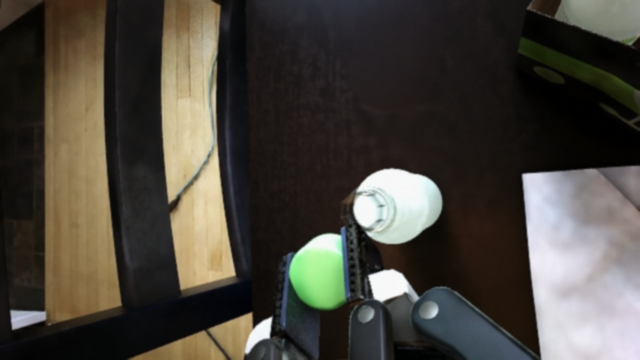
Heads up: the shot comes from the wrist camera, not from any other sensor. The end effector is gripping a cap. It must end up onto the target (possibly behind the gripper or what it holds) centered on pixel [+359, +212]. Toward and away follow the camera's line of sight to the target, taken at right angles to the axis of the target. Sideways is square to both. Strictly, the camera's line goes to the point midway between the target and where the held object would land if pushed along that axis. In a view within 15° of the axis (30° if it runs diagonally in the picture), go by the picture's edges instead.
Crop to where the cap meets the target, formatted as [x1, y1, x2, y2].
[240, 150, 440, 350]
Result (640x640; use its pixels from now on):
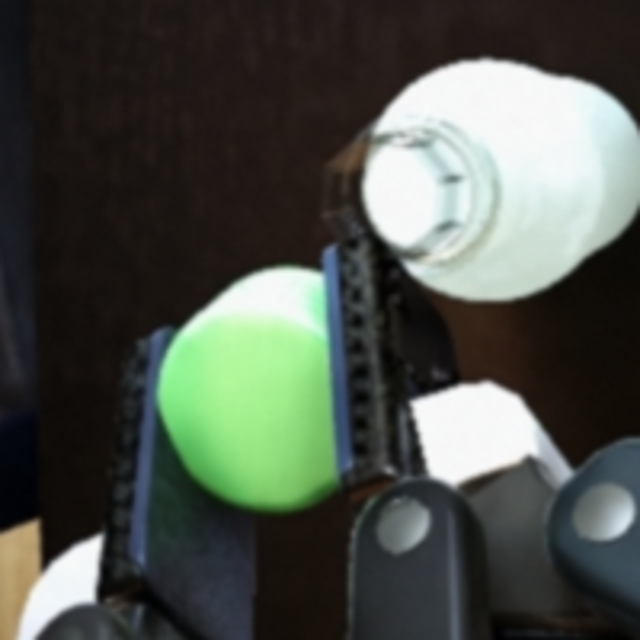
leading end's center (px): [296, 363]
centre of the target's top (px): [381, 199]
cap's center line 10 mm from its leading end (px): [275, 388]
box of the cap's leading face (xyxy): [202, 265, 395, 460]
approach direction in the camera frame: [0.40, 0.02, 0.92]
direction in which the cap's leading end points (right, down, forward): [0.29, -0.09, 0.95]
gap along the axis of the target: 30 mm
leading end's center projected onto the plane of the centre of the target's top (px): [369, 327]
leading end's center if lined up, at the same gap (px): [310, 212]

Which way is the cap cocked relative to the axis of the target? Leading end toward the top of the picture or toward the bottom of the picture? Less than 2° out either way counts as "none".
up

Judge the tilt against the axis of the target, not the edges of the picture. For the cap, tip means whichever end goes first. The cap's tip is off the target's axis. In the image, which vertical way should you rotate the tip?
Down

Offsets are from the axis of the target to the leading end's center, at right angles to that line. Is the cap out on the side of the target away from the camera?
Yes

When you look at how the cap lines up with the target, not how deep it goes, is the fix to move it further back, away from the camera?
No
